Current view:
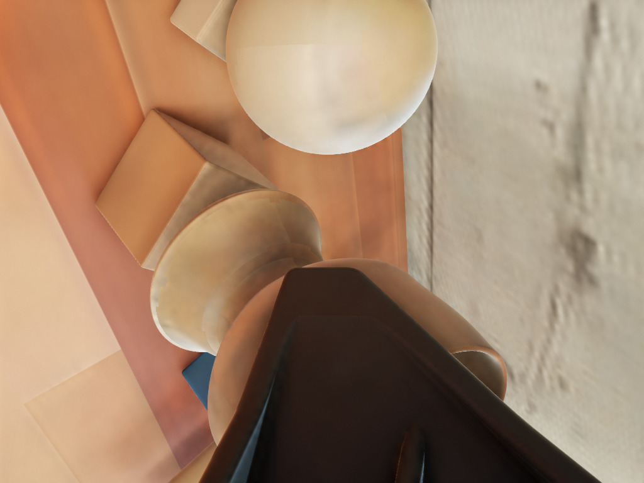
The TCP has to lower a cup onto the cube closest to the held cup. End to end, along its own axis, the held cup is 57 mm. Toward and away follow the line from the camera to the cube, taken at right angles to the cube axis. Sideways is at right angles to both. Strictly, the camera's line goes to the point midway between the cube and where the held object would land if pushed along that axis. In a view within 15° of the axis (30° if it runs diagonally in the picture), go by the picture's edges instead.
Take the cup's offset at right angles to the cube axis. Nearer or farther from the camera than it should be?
nearer

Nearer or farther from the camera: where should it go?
farther

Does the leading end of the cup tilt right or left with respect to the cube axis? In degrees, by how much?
0°

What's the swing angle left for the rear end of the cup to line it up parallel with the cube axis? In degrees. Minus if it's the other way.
0

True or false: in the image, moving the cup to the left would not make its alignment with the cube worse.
False

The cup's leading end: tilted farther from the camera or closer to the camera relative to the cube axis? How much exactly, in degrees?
0°

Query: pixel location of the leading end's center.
[236, 269]

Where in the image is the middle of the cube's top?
[218, 231]

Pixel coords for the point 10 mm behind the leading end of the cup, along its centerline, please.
[259, 295]

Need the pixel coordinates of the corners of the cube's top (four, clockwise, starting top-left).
[208, 160], [289, 199], [226, 293], [139, 267]

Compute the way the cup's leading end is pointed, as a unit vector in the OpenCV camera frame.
[-0.56, -0.53, 0.64]

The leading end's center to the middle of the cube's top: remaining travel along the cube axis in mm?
18 mm

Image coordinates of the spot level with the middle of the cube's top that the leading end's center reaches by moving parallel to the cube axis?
[197, 226]

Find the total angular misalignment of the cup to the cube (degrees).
1
